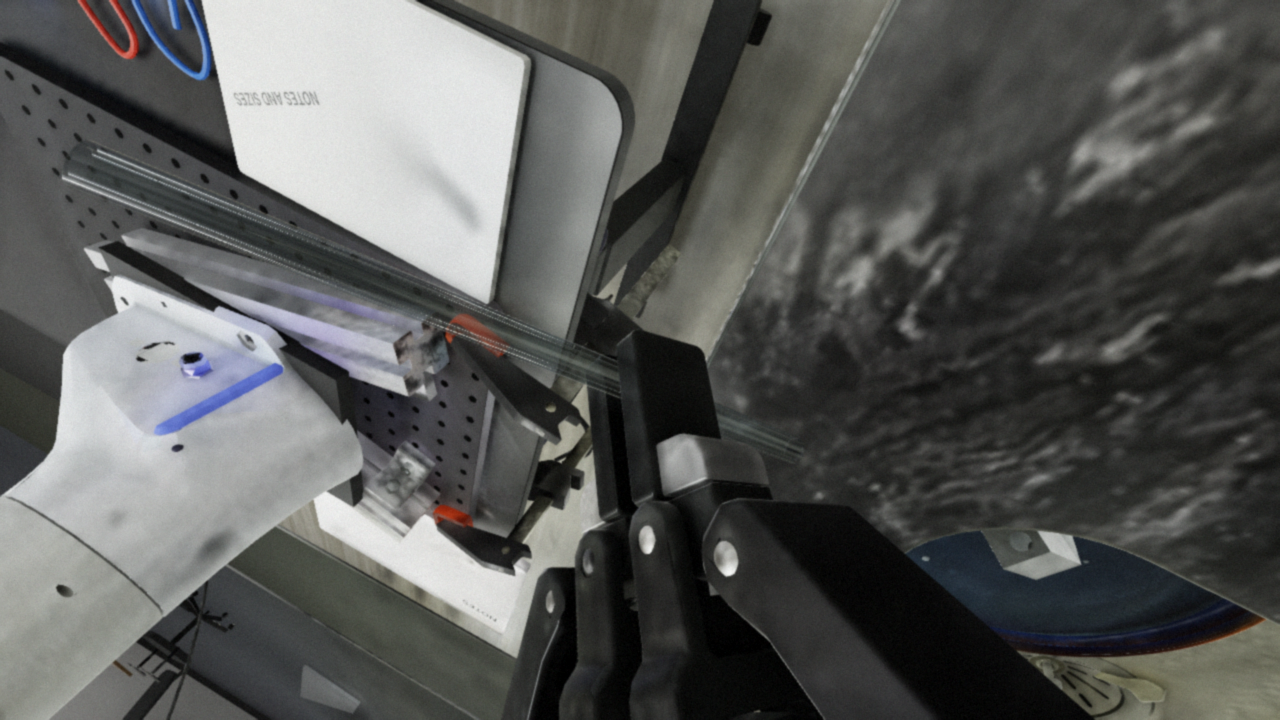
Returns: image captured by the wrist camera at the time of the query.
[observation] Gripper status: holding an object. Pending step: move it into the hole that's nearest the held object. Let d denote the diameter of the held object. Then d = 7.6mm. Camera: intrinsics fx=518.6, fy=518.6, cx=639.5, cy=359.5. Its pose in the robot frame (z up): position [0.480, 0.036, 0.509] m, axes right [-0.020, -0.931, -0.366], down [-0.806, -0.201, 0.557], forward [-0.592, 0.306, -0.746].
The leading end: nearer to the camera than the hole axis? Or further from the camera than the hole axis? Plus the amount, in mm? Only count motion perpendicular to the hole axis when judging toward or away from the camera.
Further, 0.2 mm
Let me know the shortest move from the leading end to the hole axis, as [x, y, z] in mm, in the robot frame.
[0.6, -0.3, -0.4]
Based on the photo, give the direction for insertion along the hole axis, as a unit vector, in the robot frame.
[-0.61, -0.62, -0.49]
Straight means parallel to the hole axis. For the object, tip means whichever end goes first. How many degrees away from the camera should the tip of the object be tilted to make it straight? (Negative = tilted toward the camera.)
7°
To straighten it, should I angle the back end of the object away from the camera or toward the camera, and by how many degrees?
Toward the camera, 7 degrees
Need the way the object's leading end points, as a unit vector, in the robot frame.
[-0.56, -0.70, -0.43]
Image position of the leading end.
[794, 450]
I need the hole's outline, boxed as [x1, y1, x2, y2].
[1009, 531, 1031, 551]
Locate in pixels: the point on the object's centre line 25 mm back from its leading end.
[726, 422]
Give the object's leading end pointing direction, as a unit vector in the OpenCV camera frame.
[0.82, 0.35, 0.44]
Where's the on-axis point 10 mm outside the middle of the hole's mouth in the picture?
[1012, 537]
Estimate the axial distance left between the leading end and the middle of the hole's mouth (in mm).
166.0 mm
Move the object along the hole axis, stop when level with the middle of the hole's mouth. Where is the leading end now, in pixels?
[1019, 542]
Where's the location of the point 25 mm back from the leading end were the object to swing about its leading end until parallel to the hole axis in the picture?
[733, 425]
